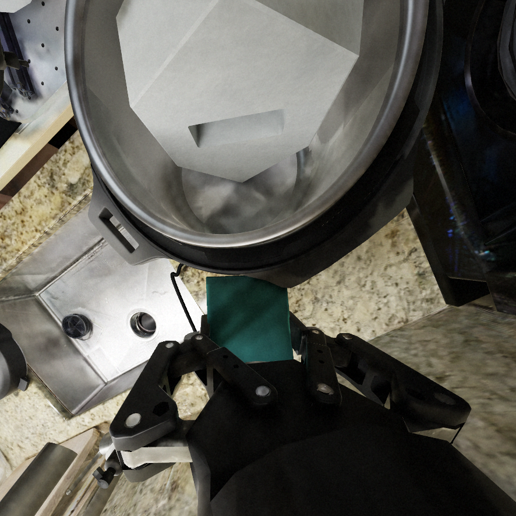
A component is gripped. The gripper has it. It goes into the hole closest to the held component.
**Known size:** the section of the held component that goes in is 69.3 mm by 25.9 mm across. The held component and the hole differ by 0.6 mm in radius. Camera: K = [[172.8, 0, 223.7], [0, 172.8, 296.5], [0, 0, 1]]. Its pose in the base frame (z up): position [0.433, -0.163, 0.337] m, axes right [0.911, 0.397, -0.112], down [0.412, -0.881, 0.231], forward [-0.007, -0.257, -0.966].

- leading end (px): (244, 277)
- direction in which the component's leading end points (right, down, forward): [-0.05, -0.99, 0.08]
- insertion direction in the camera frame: [-0.07, -0.97, -0.22]
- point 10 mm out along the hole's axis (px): (238, 145)
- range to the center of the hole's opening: 18.4 cm
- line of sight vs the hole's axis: 59°
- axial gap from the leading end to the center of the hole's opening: 112.6 mm
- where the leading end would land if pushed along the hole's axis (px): (237, 130)

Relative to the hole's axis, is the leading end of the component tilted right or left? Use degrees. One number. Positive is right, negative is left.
-1

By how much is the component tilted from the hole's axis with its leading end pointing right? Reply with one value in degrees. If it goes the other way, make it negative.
-1

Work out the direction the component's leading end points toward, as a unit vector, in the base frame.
[-0.46, 0.83, -0.31]

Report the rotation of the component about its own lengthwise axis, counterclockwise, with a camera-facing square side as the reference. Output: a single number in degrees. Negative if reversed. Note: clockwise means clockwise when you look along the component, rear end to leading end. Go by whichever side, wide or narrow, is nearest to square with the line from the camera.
-9

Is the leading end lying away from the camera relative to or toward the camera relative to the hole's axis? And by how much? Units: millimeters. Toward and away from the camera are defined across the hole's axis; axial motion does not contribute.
away, 0.4 mm

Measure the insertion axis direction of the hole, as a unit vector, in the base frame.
[-0.46, 0.89, 0.00]

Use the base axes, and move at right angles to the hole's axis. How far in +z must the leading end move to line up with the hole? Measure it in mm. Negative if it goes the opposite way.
0.4

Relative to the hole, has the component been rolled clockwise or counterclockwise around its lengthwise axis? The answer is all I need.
clockwise

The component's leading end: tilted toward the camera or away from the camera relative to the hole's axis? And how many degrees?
away, 18°

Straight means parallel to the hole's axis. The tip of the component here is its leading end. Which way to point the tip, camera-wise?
Toward the camera.
